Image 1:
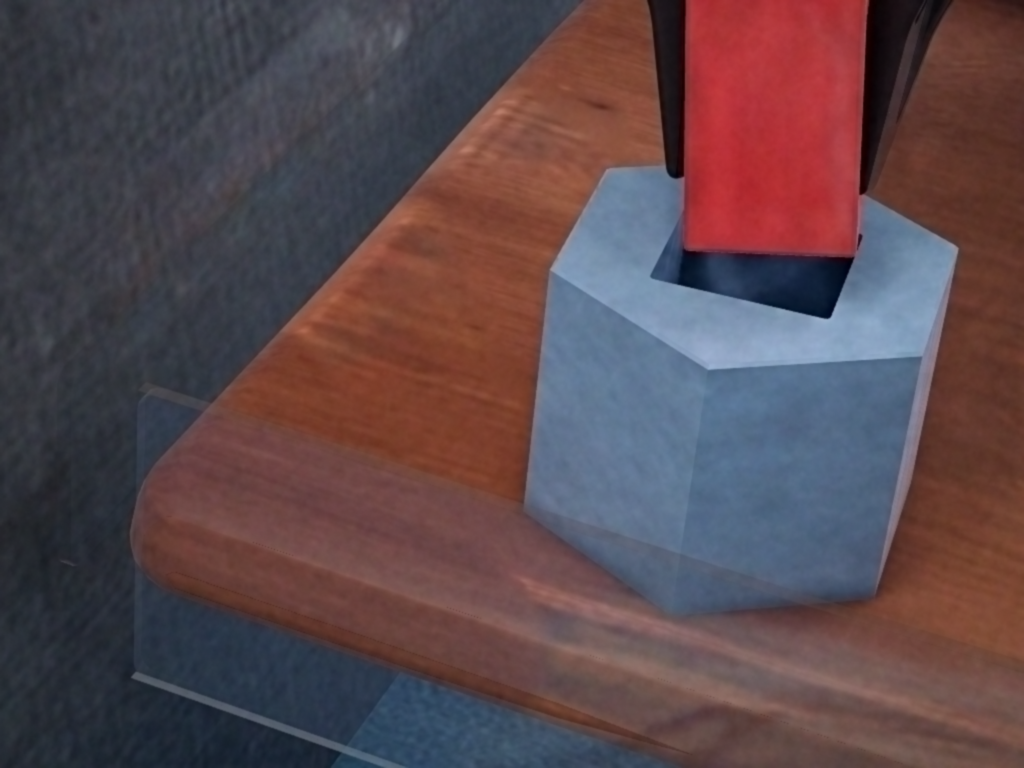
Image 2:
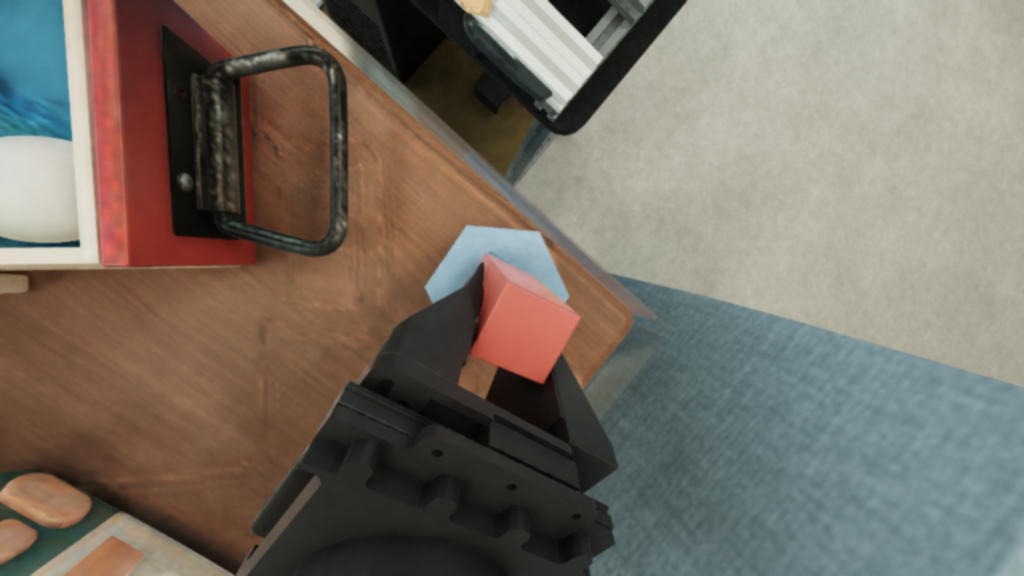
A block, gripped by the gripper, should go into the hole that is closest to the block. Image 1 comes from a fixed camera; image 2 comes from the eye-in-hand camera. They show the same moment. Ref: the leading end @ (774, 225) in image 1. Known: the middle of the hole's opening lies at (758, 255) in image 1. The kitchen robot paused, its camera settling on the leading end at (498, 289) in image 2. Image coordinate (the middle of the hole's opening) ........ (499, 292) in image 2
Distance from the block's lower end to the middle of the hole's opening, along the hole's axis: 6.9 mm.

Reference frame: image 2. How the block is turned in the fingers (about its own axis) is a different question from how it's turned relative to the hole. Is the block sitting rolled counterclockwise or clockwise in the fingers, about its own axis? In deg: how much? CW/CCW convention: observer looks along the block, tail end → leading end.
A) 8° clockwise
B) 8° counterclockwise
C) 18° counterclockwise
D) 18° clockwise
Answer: B
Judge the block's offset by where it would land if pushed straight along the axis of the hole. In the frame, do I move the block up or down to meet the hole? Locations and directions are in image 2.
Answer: down
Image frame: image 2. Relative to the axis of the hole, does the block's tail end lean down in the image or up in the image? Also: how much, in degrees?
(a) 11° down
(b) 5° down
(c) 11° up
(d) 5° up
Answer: a
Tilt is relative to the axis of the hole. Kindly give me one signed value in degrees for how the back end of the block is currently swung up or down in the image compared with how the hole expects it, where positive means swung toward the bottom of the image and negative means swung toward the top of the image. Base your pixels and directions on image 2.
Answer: +11°
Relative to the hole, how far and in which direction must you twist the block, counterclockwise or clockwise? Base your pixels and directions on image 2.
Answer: Twist it 8° clockwise.
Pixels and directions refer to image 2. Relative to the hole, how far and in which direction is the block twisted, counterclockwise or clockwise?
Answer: It's twisted 8° counterclockwise.
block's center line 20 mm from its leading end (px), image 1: (777, 115)
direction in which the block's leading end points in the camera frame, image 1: [0.02, 0.91, 0.42]
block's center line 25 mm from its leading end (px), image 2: (507, 304)
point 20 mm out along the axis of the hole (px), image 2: (504, 295)
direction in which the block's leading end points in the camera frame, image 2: [-0.19, -0.25, 0.95]
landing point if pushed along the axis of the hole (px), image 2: (496, 288)
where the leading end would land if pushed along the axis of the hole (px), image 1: (769, 259)
